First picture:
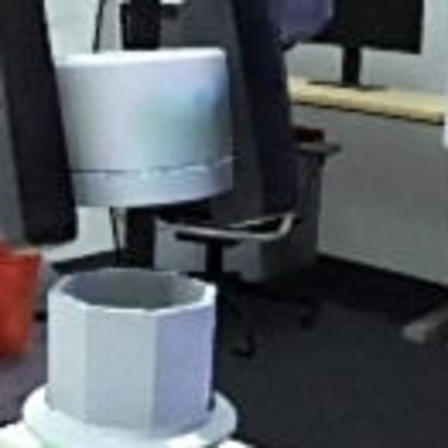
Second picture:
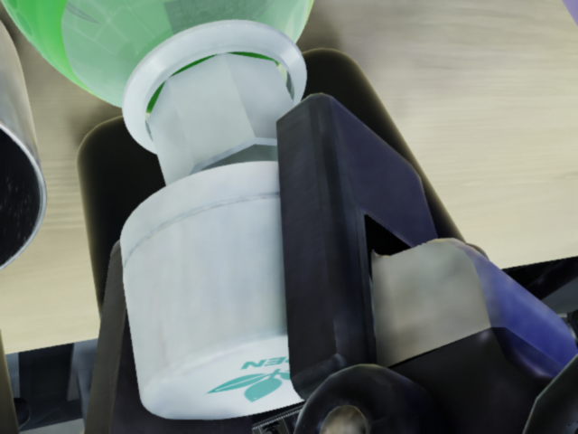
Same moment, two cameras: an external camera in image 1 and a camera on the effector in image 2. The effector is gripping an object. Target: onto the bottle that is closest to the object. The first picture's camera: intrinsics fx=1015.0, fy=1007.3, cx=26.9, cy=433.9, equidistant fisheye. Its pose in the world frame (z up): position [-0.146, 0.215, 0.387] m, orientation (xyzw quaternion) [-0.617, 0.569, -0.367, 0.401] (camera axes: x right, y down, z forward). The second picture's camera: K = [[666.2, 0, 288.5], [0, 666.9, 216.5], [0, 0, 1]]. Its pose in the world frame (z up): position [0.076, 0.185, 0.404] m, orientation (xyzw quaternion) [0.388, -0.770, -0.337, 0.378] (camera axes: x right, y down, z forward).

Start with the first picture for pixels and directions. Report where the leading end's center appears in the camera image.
(134, 190)

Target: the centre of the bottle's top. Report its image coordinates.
(134, 289)

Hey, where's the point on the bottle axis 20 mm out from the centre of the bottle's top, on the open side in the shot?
(138, 151)

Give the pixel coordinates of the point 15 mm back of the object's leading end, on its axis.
(127, 92)

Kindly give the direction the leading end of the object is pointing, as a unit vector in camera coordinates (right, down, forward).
[0.09, 0.92, 0.38]

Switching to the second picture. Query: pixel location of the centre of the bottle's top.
(250, 188)

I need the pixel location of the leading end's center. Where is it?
(234, 227)

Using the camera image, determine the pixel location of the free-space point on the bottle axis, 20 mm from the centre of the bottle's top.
(292, 301)

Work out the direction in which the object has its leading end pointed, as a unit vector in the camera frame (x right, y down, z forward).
[-0.23, -0.84, 0.48]

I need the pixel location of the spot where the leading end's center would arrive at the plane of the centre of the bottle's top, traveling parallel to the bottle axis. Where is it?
(209, 155)

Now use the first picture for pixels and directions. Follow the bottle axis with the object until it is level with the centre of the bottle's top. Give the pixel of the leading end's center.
(132, 267)

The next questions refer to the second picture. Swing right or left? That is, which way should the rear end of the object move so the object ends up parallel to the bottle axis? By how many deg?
5° right

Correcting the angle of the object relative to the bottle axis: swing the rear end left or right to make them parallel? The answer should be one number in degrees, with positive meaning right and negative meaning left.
+5

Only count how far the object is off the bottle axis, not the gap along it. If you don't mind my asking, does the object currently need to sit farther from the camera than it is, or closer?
farther

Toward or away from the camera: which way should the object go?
Away from the camera
